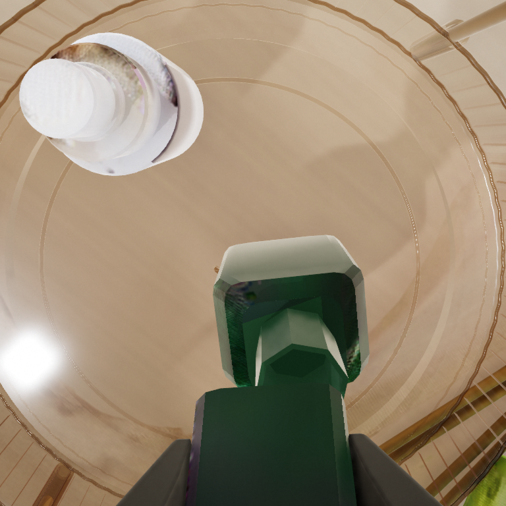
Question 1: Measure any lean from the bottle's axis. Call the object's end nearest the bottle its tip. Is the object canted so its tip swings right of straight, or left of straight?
Right
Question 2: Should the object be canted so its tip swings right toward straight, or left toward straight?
Left
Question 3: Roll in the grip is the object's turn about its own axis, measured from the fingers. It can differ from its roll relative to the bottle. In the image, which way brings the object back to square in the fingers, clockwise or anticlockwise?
clockwise
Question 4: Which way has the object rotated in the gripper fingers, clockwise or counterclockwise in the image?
Counterclockwise
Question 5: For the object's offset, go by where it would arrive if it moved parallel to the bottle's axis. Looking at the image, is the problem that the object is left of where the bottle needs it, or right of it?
It's left of it.
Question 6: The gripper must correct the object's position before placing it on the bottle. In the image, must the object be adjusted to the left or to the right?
To the right
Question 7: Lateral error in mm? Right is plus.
-7.7 mm
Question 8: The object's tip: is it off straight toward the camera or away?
Toward, by 14°.
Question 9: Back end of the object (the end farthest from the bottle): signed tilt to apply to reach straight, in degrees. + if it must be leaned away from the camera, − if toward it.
-14°
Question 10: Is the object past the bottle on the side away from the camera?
No
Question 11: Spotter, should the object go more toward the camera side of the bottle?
No
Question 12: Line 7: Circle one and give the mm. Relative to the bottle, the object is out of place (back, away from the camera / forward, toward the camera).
Forward, toward the camera, 2.1 mm
